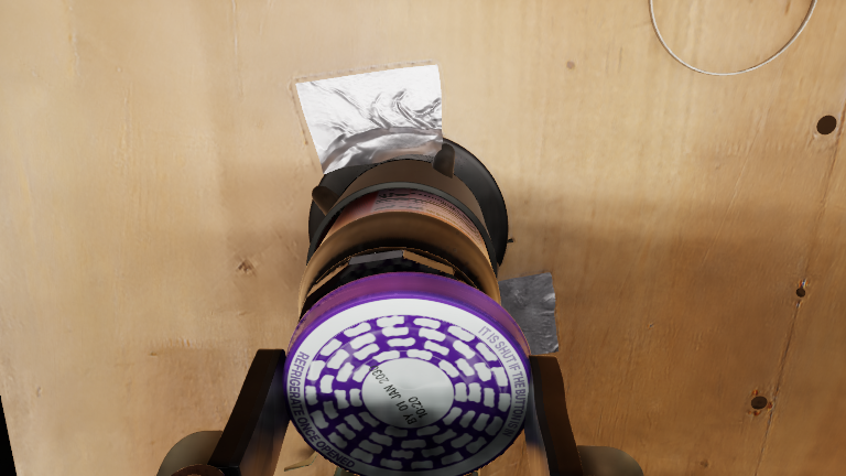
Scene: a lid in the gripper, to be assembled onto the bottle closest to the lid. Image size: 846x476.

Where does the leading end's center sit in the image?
x=409, y=376
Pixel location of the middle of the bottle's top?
x=392, y=353
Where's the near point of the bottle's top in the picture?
x=400, y=257
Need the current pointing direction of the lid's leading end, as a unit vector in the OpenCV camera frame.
[0.02, -0.45, 0.89]
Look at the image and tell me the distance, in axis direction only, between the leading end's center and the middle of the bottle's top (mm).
13 mm
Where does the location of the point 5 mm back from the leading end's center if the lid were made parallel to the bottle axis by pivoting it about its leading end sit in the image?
x=408, y=386
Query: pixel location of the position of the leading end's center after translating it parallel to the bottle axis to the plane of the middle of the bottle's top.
x=410, y=353
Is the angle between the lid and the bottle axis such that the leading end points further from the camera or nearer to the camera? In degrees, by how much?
nearer, 11 degrees
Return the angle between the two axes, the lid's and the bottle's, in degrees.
11 degrees
